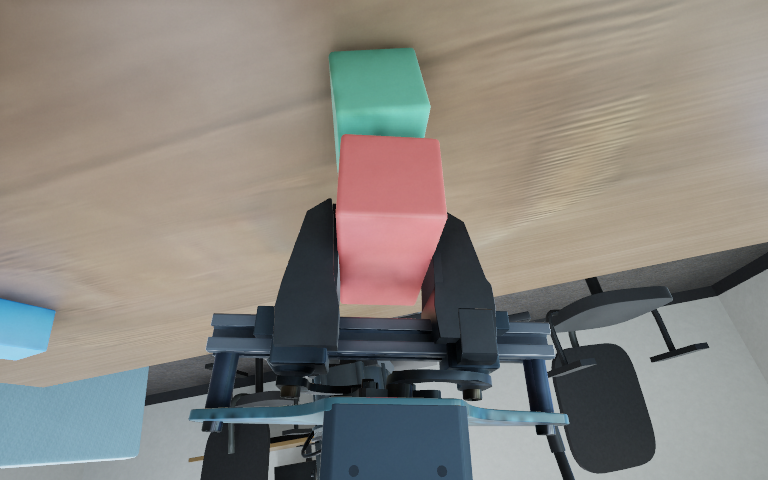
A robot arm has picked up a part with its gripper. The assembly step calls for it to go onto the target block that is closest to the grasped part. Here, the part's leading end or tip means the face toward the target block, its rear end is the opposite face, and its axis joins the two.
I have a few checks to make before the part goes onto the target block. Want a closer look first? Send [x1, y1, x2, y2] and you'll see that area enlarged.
[210, 30, 530, 350]
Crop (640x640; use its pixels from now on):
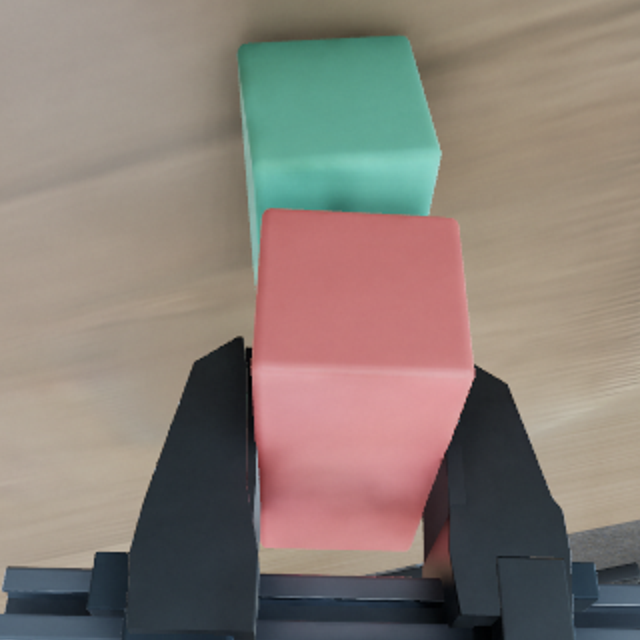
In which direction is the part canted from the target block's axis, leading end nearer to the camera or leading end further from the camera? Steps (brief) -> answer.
If it were straight, the part would be seen about 57° from end-on
It's seen about 53° from end-on
Its rear end leans 57 - 53 = 4° nearer to the camera, so its leading end points further from the camera
Answer: further
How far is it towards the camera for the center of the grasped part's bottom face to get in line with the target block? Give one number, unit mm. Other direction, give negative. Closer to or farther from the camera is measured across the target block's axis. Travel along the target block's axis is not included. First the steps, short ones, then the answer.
Leading end at [346, 334], target block at [341, 283]
Gap along the axis ≈ 11.9 mm
Pushed straight on, it lands at [337, 281]
Its miss has a component of 1.9 px nearer to the camera
Scale that way ≈ 3.25 px/mm
Offset = 1.9 / 3.25 = 0.6 mm
Answer: -0.6
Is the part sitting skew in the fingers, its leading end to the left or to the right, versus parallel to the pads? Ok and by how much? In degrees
0°
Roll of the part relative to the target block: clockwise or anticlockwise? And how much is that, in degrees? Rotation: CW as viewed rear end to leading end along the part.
clockwise, 1°
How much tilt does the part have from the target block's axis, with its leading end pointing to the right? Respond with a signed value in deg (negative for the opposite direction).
8
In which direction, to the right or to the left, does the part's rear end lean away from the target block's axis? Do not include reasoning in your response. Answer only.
left
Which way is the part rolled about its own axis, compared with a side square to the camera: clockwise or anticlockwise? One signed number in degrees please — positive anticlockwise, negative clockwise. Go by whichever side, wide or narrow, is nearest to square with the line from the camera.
-4
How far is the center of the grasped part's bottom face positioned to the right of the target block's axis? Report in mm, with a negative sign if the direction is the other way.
-0.7
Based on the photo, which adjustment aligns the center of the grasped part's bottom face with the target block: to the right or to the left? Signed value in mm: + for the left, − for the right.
-0.7
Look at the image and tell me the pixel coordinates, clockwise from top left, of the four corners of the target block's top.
[251, 166], [445, 152], [401, 362], [266, 376]
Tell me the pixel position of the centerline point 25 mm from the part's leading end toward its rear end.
[347, 456]
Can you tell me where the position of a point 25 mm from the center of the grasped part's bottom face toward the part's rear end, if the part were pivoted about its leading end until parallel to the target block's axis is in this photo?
[369, 458]
